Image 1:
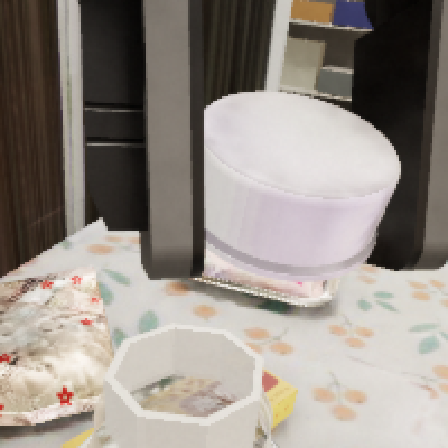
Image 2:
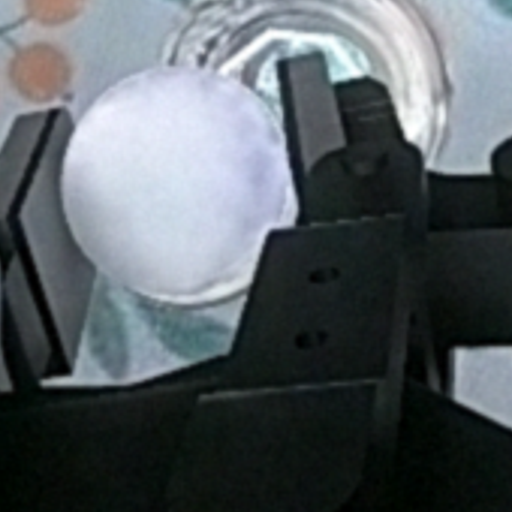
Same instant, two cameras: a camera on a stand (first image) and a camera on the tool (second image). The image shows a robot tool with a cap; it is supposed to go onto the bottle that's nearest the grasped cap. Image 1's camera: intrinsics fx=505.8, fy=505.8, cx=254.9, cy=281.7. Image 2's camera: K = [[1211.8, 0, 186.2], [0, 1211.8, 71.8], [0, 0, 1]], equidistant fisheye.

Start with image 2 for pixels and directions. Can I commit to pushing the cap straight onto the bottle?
No. Swing the cap's back end 3.0° right and 15.4° down in the image, pivoting on its leading end. Move the cap 13 mm right and 11 mm up in the image. Then slide it straight on.
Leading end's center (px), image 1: (279, 214)
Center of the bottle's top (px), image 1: (188, 367)
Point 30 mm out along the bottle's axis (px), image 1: (200, 187)
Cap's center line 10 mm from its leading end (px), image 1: (293, 159)
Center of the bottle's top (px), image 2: (291, 109)
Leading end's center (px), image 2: (192, 196)
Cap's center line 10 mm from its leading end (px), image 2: (179, 183)
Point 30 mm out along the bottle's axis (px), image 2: (283, 118)
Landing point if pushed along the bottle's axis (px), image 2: (209, 180)
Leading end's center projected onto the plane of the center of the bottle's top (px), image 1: (261, 333)
